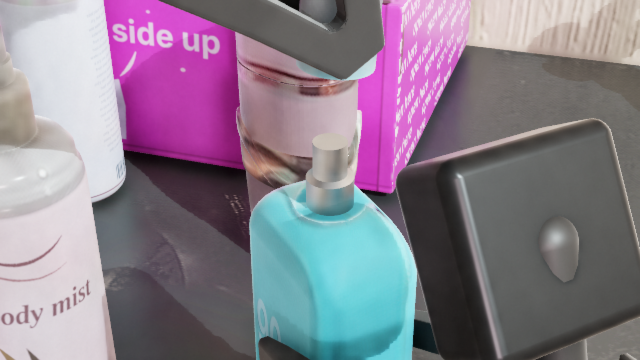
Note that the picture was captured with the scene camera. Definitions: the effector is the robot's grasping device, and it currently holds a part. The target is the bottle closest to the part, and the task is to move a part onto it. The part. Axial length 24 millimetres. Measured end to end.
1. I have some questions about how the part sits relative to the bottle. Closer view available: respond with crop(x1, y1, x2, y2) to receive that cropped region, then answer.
crop(240, 0, 430, 190)
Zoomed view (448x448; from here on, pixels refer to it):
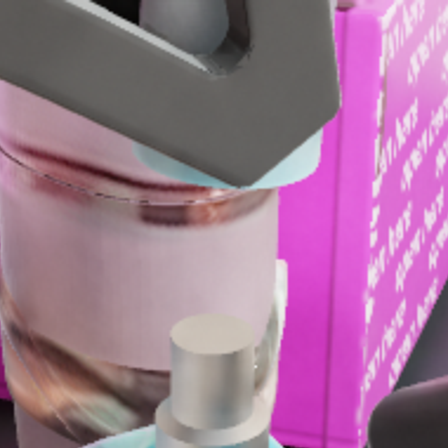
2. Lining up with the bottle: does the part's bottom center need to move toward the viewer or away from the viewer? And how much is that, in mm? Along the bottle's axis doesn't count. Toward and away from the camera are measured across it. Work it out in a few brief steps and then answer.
Bottom at (225, 151), bottle at (212, 333)
Gap along the axis ≈ 24.2 mm
Pushed straight on, it lands at (224, 338)
Its miss has a component of 4.8 px toward the viewer
Scale that way ≈ 4.17 px/mm
Offset = 4.8 / 4.17 = 1.2 mm
Answer: Away, 1.2 mm
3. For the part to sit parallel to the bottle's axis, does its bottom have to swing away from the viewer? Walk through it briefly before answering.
If it were straight, the part would be seen about 65° from end-on
It's seen about 68° from end-on
Its top leans 68 - 65 = 3° away from the viewer, so its bottom points toward the viewer
Answer: Yes
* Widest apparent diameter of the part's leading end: 187 px
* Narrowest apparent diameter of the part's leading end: 71 px
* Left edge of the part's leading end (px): (131, 144)
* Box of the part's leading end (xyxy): [131, 116, 318, 189]
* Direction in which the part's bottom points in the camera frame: [-0.07, 0.87, 0.49]
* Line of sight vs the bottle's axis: 61°
